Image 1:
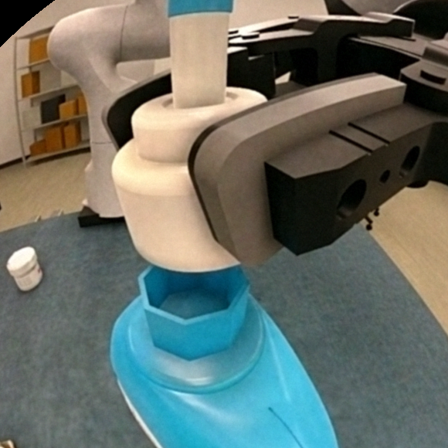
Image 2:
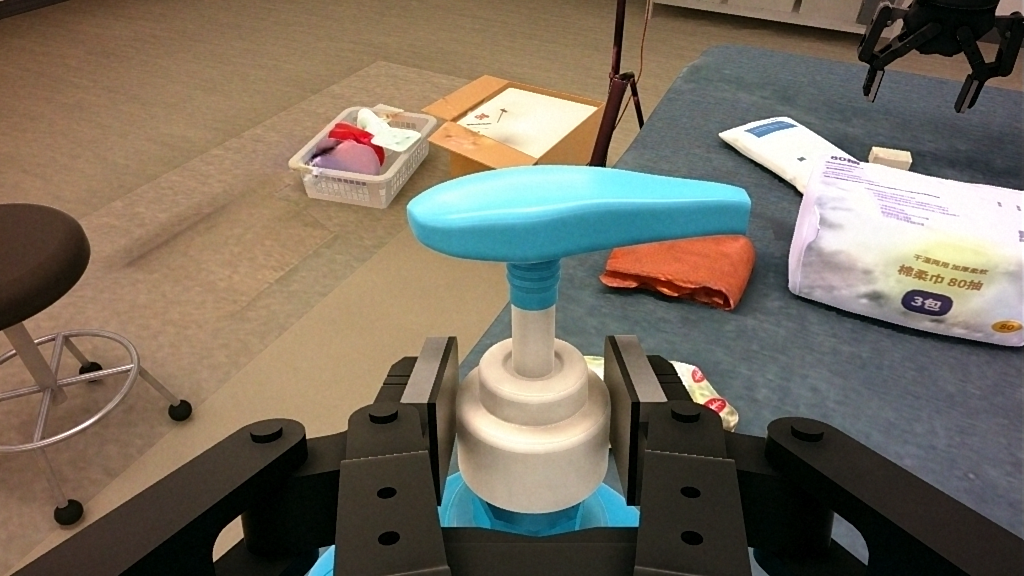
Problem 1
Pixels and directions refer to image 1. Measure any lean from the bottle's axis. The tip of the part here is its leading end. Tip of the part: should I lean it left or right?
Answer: Left.
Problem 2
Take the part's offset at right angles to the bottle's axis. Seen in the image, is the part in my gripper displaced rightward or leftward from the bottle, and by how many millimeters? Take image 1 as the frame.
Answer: Rightward, 3.5 mm
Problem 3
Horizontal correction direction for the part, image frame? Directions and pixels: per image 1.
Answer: left
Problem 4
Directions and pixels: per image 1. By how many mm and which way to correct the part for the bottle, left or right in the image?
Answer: 3.5 mm left
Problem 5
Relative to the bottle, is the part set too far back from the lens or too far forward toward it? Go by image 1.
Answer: Too far back from the lens, 2.5 mm.
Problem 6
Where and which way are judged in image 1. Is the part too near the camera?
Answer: No
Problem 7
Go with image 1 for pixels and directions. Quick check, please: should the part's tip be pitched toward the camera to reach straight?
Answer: Yes
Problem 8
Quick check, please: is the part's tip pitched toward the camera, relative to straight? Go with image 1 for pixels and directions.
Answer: No
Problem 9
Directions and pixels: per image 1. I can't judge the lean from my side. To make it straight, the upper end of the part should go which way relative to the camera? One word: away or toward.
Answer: away
